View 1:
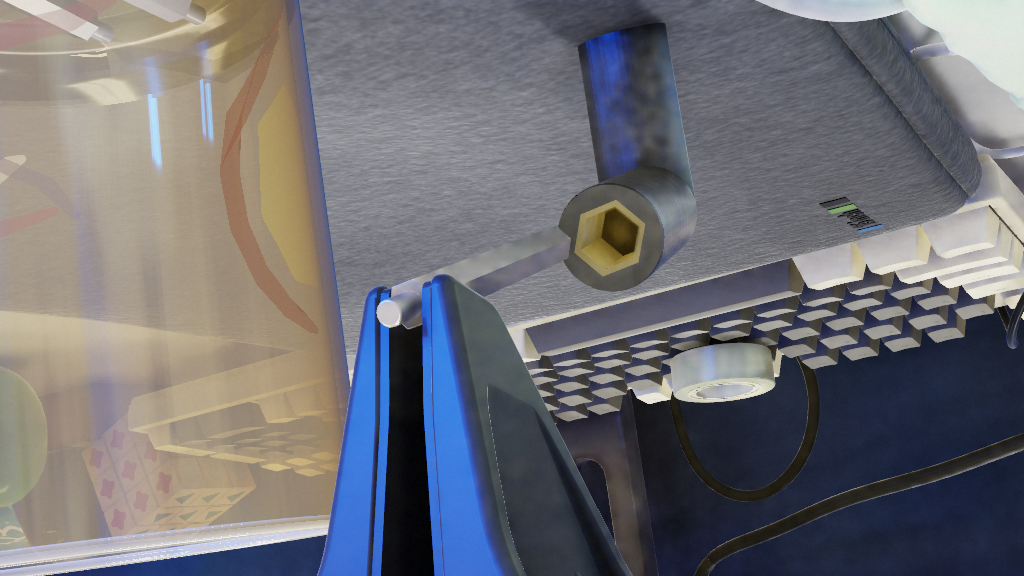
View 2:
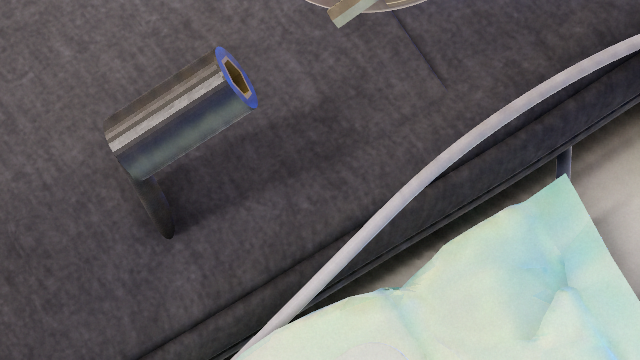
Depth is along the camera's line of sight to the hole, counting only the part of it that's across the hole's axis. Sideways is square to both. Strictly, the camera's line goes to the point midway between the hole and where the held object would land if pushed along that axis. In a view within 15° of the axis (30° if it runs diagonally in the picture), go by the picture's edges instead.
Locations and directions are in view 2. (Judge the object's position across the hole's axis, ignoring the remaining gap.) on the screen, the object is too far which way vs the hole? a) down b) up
a

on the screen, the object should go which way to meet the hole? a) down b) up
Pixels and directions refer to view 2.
b

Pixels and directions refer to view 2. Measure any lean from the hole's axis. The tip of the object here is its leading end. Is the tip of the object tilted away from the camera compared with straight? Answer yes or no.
no

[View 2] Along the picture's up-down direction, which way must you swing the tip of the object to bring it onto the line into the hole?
Upward

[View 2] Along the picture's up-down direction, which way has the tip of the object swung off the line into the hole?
Downward

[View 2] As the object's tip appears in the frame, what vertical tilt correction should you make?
Tip tilted up

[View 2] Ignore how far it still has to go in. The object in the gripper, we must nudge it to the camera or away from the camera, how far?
To the camera, 3.1 mm.

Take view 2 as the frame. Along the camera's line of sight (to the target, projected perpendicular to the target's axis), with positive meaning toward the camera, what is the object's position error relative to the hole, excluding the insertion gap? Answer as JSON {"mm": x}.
{"mm": -3.1}
